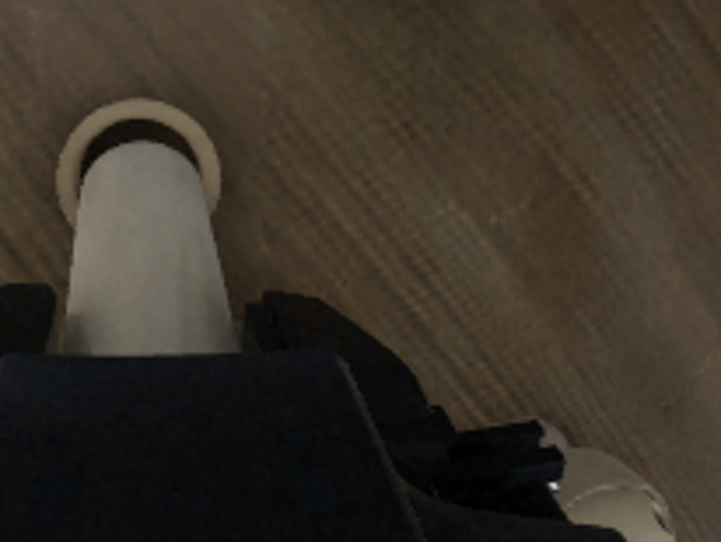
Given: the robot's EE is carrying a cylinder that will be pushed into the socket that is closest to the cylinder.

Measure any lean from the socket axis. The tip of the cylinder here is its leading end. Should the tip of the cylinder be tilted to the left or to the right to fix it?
The tip should be tilted to the right.
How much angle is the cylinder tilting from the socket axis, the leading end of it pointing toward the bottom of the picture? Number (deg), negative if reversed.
-18.1
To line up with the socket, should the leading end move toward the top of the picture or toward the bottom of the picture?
up
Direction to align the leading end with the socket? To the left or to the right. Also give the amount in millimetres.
1 mm left
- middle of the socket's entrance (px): (138, 181)
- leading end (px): (141, 197)
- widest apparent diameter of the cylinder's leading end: 122 px
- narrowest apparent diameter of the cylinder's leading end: 110 px
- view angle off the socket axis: 4.8 degrees
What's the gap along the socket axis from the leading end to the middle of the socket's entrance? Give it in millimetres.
Can't tell exactly when looking along the axis: roughly 0 to 11 mm. A look from the side would help.
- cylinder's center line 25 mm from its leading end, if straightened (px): (141, 210)
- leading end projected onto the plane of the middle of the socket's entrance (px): (141, 194)
